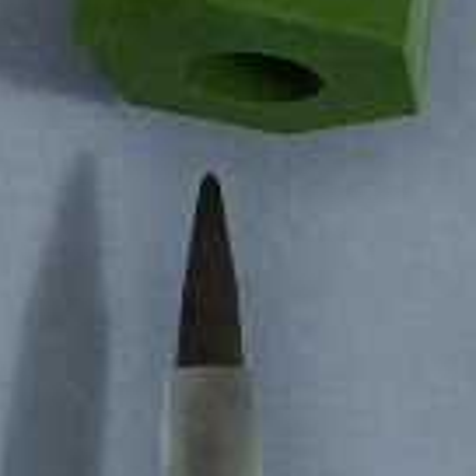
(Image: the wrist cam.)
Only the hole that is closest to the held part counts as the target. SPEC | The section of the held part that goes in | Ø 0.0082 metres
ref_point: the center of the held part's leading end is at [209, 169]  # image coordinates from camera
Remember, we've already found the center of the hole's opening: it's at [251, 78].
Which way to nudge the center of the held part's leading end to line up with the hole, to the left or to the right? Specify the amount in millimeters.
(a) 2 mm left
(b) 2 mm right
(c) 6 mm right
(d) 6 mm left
b
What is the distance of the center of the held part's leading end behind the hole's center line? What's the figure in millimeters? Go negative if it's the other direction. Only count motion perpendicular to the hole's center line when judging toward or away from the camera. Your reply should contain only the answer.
12
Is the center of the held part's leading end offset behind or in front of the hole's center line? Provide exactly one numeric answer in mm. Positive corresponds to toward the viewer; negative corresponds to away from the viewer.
-12
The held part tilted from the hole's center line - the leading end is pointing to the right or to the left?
left
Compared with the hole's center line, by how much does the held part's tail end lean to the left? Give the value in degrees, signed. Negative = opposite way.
-7
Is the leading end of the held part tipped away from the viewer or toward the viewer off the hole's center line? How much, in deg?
1° away
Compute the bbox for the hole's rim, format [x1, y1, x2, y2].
[181, 51, 322, 102]
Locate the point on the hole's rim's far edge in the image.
[248, 101]
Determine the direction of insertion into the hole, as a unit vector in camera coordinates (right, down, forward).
[0.13, -0.99, 0.06]
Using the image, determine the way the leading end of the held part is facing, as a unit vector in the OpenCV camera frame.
[0.00, -1.00, 0.08]
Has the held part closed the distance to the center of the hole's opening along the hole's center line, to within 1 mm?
no
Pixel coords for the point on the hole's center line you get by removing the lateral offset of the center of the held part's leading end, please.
[245, 131]
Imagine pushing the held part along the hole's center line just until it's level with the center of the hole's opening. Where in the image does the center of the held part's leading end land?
[215, 123]
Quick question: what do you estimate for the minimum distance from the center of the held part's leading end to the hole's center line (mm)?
12
